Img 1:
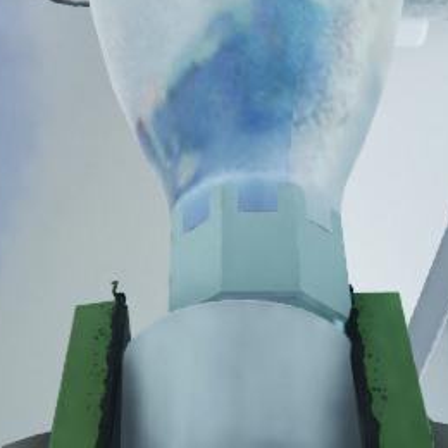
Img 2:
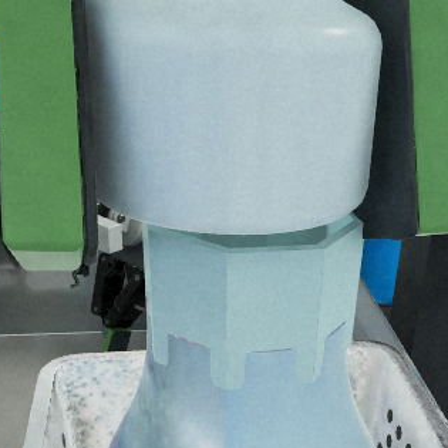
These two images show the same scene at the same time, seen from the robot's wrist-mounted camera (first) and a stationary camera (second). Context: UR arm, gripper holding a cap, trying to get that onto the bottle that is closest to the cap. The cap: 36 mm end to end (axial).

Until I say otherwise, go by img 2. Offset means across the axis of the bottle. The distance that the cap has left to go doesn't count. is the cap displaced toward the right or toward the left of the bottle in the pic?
toward the left
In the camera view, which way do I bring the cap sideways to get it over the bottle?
To the right
